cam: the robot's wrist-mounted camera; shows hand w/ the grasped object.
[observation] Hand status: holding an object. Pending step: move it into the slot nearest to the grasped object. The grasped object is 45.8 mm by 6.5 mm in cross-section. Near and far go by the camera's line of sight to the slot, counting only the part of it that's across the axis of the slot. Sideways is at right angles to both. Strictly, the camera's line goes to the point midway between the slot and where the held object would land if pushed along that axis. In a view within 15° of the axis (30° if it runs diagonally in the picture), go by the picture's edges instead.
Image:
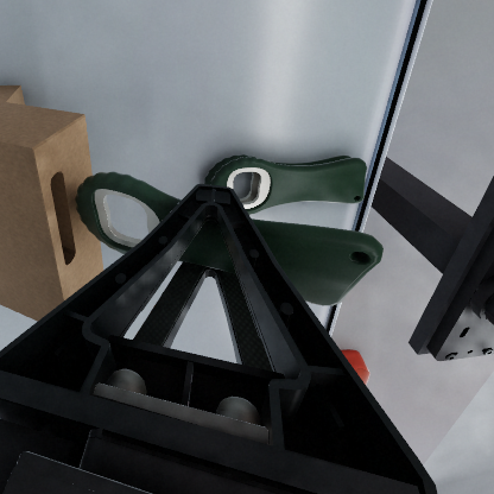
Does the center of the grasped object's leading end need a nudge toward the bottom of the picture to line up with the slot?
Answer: Yes
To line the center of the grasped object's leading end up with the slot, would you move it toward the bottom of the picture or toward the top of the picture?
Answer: Down
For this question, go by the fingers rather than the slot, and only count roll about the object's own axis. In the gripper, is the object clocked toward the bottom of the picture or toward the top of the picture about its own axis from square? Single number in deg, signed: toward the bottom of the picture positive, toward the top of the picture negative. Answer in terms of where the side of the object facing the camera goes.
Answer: 0
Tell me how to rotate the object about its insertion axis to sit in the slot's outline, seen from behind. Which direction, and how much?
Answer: Clockwise, 8 degrees
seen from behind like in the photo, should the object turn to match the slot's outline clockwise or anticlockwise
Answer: clockwise
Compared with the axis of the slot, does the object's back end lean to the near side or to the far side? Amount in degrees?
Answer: 1° to the near side
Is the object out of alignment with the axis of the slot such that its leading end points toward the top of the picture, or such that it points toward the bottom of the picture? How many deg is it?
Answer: 1° down
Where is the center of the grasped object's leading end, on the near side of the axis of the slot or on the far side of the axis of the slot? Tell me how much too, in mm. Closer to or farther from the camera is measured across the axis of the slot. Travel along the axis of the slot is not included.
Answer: 3.4 mm to the far side
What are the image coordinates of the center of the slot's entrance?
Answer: [64, 220]
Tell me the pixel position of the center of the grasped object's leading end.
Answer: [77, 205]
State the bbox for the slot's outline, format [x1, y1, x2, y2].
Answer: [50, 172, 75, 264]
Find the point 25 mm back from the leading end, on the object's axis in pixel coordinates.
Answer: [129, 218]
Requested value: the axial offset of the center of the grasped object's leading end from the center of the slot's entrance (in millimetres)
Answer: 2.0
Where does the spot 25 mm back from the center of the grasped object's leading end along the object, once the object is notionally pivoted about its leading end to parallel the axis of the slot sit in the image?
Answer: [129, 220]
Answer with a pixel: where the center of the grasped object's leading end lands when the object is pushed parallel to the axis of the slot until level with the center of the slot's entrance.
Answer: [74, 204]
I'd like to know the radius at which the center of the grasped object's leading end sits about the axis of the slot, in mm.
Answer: 8.1
